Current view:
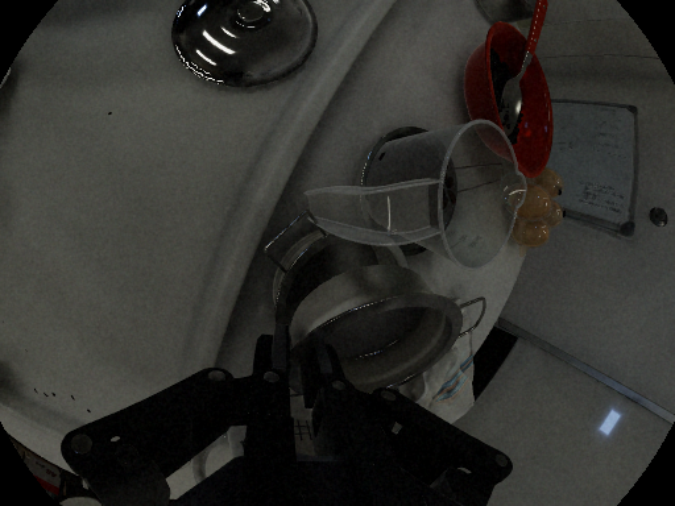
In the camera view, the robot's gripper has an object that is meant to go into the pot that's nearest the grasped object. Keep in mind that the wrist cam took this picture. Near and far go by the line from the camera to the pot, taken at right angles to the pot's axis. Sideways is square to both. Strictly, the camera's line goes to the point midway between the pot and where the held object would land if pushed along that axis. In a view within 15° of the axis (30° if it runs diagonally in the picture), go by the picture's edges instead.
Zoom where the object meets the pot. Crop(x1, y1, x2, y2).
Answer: crop(230, 170, 450, 390)
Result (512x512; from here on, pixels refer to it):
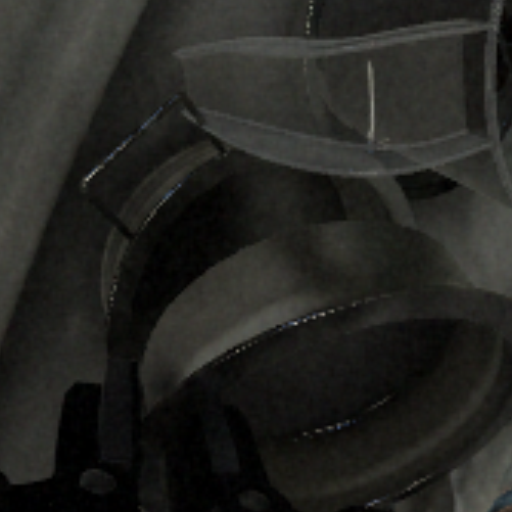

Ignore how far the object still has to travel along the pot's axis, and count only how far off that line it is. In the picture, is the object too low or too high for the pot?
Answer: It's too low in the picture.

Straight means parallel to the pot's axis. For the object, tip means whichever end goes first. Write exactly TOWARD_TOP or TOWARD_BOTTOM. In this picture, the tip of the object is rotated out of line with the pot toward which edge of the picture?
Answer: TOWARD_TOP

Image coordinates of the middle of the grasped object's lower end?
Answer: (310, 347)

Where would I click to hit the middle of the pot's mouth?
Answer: (283, 311)

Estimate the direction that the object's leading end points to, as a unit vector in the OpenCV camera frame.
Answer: [-0.22, -0.58, 0.78]

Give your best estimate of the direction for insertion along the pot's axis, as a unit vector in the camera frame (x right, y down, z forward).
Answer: [-0.44, -0.27, 0.86]

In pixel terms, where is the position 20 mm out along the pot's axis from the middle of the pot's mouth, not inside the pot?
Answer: (321, 345)

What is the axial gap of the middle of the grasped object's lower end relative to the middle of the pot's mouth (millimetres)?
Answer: 17.4

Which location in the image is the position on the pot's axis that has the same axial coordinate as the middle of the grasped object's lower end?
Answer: (316, 340)

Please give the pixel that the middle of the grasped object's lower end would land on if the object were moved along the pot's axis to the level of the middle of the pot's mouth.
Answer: (277, 318)

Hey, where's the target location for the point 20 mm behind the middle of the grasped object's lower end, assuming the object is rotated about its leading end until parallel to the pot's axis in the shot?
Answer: (355, 388)
